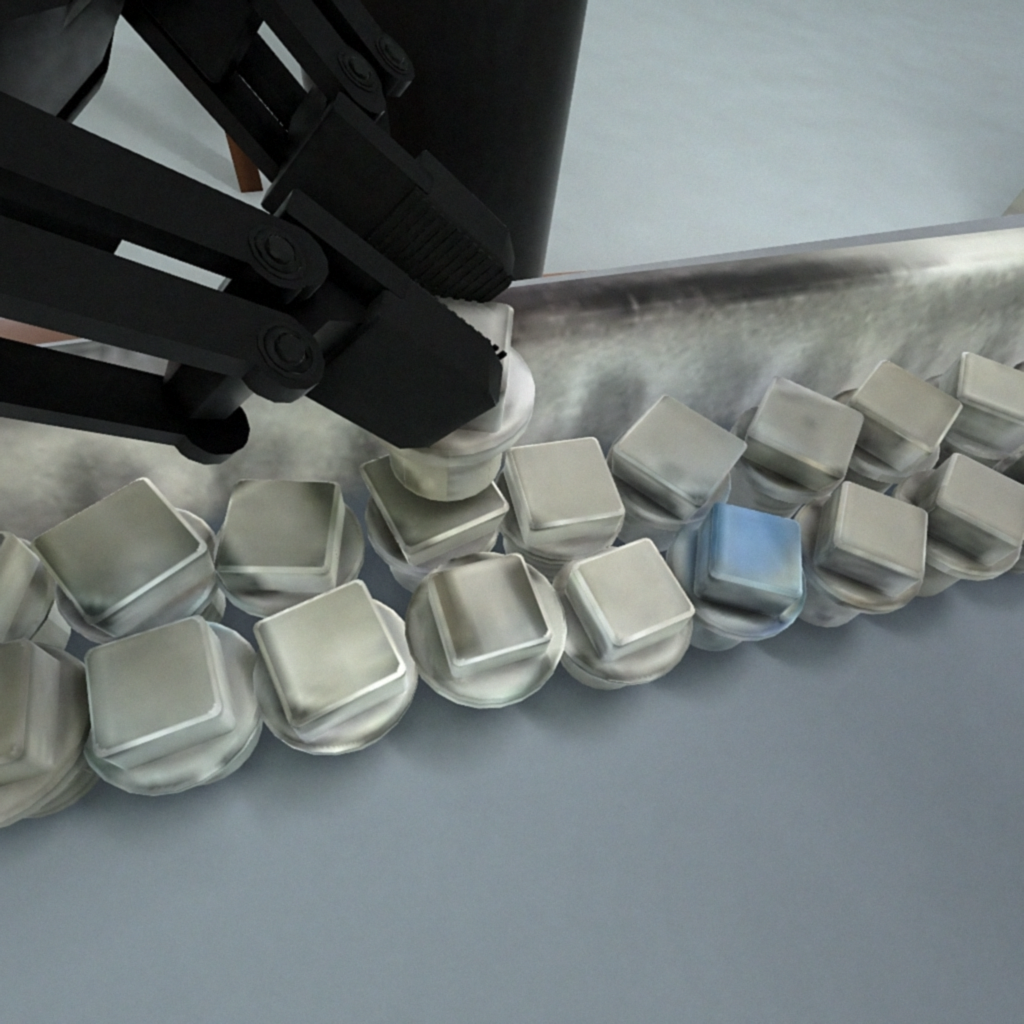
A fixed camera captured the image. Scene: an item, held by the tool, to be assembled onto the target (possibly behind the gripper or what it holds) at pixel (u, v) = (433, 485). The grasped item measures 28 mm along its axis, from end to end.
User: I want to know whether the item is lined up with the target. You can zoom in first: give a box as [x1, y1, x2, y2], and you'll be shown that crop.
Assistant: [270, 330, 570, 630]
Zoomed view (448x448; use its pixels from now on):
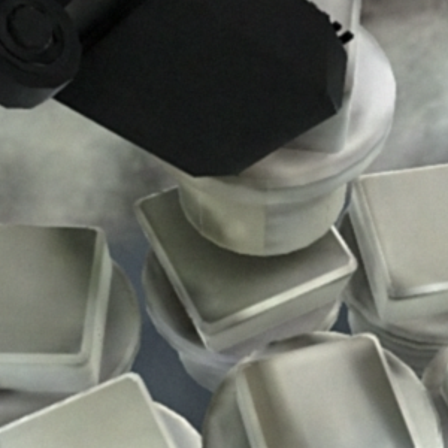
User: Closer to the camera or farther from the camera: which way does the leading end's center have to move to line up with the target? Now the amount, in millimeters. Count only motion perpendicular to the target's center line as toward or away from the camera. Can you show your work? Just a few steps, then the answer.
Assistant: Leading end at (262,191), target at (244,231)
Gap along the axis ≈ 5.0 mm
Pushed straight on, it lands at (262,215)
Its miss has a component of 16.4 px farther from the camera
Scale that way ≈ 6.75 px/mm
Offset = 16.4 / 6.75 = 2.4 mm
So: closer, 2.4 mm
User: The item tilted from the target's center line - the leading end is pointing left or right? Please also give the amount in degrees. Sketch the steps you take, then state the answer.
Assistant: Leading end at (262,191)
10 mm back along its center line: (263,136)
If it were straight, that would be at (263,136)
The difference has a component of 0.1 px left
At about 9.18 px/mm, that's 0.1 / 9.18 = 0.0 mm
Its rear end leans asin(0.0 / 10) = 0° that way
So: 0°
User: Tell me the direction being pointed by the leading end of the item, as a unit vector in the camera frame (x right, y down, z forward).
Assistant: [-0.10, 0.53, 0.84]
